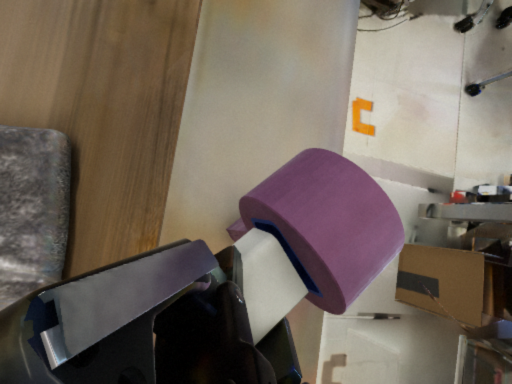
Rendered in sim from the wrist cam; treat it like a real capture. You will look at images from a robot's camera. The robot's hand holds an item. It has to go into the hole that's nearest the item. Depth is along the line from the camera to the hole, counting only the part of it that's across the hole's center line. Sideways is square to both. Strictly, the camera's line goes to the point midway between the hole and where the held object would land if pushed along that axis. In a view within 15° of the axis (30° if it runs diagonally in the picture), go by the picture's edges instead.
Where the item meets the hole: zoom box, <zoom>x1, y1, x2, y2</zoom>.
<zoom>240, 190, 360, 310</zoom>
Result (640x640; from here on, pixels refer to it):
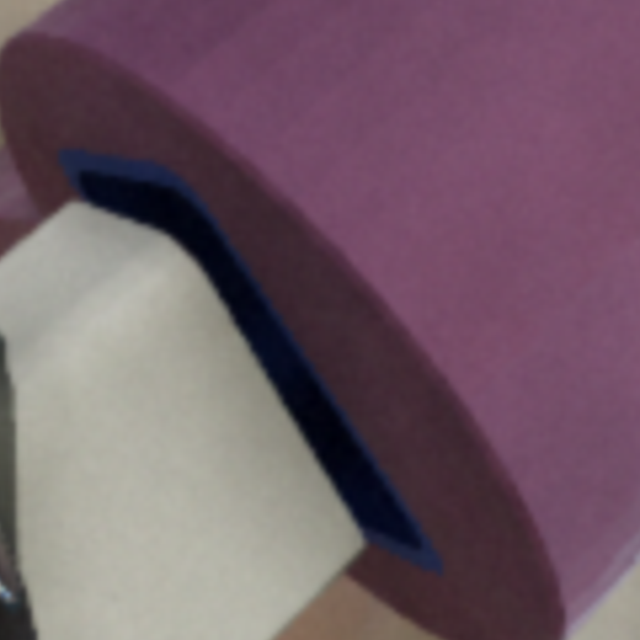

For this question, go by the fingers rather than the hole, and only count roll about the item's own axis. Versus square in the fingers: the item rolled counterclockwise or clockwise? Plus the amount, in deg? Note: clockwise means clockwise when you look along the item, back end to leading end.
clockwise, 2°

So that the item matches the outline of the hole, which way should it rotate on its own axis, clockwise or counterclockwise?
counterclockwise

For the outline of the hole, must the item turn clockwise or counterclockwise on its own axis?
counterclockwise

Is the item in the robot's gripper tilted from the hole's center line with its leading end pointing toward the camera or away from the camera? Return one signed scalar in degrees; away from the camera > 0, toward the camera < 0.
0

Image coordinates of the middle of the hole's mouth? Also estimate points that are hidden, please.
(242, 354)

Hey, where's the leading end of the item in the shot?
(221, 369)

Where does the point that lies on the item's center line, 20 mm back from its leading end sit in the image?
(58, 515)

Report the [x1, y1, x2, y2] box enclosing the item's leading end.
[65, 190, 388, 560]

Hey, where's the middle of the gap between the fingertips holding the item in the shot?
(24, 534)

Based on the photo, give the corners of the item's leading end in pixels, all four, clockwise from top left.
(65, 190), (183, 235), (388, 560), (252, 477)

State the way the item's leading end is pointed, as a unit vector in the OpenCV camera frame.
[0.75, -0.58, 0.31]

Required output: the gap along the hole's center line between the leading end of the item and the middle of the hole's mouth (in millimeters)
2.4 mm

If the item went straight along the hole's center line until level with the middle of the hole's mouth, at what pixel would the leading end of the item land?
(240, 351)

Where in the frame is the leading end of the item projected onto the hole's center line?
(223, 371)
